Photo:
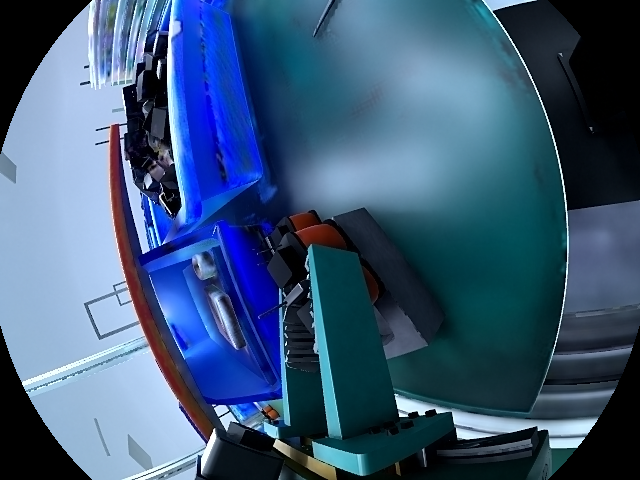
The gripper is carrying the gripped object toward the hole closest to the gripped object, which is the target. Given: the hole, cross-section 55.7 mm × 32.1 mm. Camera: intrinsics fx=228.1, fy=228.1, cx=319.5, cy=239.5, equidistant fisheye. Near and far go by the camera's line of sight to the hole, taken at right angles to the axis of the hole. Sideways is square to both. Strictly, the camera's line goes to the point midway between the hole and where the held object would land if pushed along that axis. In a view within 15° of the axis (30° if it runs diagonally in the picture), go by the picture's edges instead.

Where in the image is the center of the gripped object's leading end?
[344, 265]

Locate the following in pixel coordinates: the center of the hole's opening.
[357, 313]

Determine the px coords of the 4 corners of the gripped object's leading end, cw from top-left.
[329, 215], [389, 291], [357, 311], [308, 244]

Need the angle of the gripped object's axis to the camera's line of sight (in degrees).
45°

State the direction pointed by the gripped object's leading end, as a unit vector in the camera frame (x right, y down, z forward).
[0.69, -0.28, 0.67]

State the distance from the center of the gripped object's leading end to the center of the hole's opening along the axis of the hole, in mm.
5 mm

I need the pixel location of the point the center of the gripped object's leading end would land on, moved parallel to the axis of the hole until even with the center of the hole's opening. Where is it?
[349, 262]

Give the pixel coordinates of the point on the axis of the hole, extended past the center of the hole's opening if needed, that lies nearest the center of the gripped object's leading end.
[353, 316]

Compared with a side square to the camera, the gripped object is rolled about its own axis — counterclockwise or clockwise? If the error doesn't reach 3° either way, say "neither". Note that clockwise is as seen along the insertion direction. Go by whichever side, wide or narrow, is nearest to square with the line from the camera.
counterclockwise

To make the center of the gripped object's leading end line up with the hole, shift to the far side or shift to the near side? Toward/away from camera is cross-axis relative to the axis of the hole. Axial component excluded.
far side

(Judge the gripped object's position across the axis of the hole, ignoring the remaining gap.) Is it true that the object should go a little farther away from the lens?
Yes

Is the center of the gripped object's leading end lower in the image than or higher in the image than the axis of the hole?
higher
